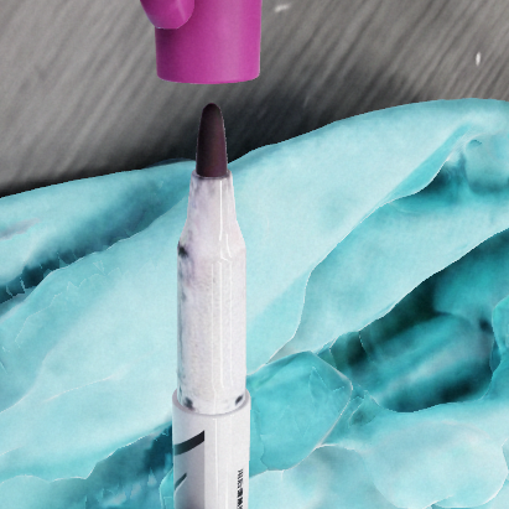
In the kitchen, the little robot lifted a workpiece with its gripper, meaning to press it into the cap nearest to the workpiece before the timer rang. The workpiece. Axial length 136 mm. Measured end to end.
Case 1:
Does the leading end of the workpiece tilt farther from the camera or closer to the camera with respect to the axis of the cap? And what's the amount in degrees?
8° closer
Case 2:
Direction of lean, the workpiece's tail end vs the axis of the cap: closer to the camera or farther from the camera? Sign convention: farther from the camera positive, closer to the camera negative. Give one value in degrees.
8
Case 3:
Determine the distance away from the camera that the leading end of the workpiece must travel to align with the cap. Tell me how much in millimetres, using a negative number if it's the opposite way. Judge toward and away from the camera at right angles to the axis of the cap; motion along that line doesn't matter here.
0
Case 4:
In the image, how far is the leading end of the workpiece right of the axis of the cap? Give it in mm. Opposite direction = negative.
0
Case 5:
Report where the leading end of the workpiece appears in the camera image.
(211, 103)
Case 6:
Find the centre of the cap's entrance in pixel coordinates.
(207, 76)
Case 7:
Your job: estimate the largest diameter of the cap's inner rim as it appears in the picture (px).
86
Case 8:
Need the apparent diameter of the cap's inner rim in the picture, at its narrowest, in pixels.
12
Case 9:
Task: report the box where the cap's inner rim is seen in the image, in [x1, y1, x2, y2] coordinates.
[165, 71, 251, 83]
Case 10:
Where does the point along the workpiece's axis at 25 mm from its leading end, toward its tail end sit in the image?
(211, 314)
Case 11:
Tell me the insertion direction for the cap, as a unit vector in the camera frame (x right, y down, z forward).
[-0.01, -0.89, -0.46]
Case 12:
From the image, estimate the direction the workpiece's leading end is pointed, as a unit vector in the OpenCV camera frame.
[-0.01, -0.82, -0.57]
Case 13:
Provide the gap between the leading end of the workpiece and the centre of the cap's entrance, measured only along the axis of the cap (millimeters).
3
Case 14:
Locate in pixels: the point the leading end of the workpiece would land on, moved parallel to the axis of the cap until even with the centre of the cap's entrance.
(211, 76)
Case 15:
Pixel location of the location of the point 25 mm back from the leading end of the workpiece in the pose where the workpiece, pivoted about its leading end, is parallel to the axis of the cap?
(211, 326)
